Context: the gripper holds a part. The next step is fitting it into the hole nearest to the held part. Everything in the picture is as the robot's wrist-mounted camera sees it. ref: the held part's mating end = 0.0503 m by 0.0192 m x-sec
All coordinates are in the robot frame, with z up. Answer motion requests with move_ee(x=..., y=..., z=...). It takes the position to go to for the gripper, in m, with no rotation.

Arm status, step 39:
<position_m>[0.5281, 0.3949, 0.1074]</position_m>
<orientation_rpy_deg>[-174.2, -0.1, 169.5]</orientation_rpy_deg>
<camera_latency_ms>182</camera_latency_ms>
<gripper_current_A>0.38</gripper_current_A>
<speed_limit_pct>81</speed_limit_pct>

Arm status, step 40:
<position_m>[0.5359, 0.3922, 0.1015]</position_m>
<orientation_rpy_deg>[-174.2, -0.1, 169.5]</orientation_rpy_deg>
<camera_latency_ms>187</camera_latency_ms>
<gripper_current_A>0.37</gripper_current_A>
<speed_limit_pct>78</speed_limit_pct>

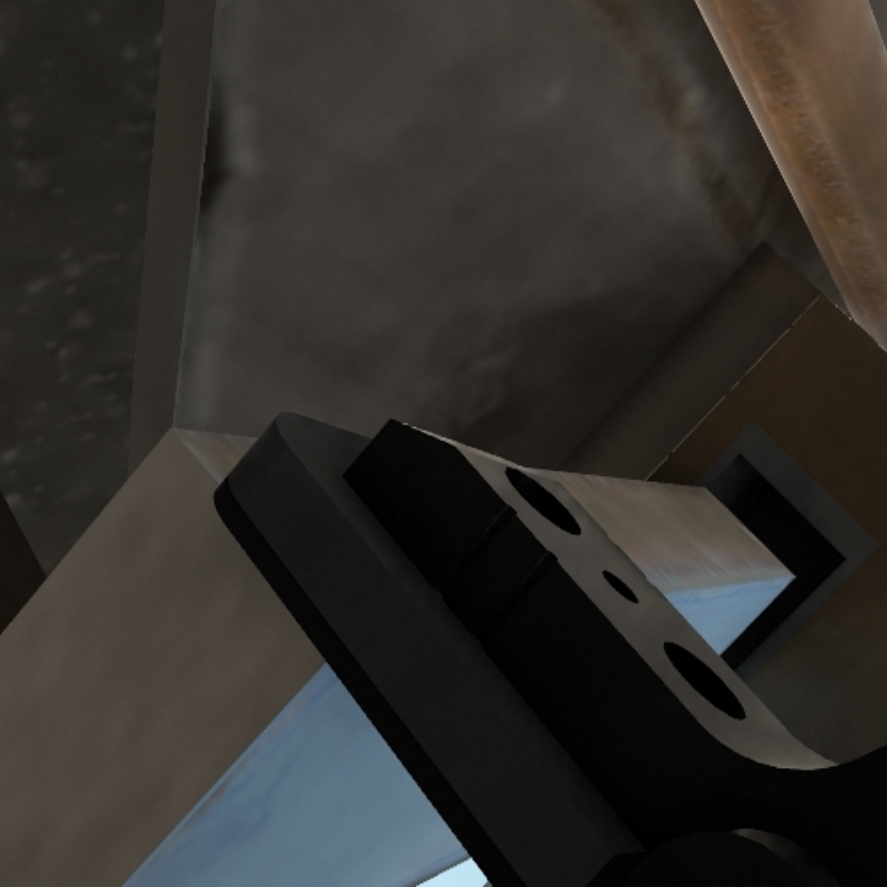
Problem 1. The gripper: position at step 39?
[0.5281, 0.3949, 0.1074]

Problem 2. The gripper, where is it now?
[0.5359, 0.3922, 0.1015]
